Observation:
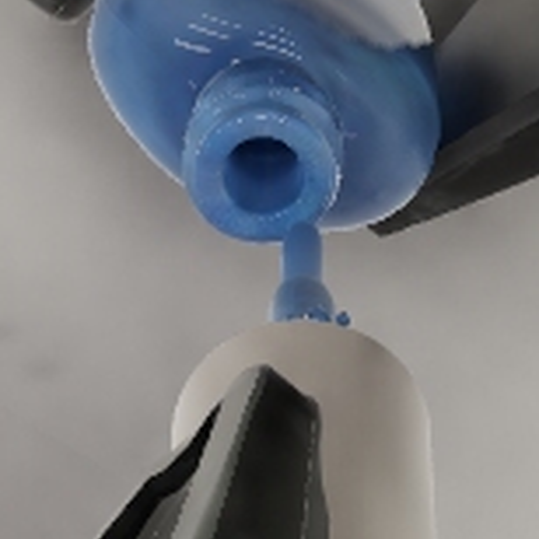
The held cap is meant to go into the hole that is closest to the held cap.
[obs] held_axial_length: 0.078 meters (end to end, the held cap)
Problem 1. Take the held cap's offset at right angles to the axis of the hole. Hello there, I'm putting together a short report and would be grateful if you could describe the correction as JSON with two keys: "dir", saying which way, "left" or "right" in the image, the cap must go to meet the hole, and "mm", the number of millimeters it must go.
{"dir": "left", "mm": 3.3}
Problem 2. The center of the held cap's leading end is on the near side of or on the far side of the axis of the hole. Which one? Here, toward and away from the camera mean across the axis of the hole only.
Far side
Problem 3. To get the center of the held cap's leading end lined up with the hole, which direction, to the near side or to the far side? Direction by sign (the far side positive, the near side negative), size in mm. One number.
-3.5
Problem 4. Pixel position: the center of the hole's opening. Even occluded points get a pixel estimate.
(262, 177)
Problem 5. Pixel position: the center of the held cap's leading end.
(303, 228)
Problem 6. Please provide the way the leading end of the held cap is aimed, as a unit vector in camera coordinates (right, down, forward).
[0.02, -0.54, 0.84]
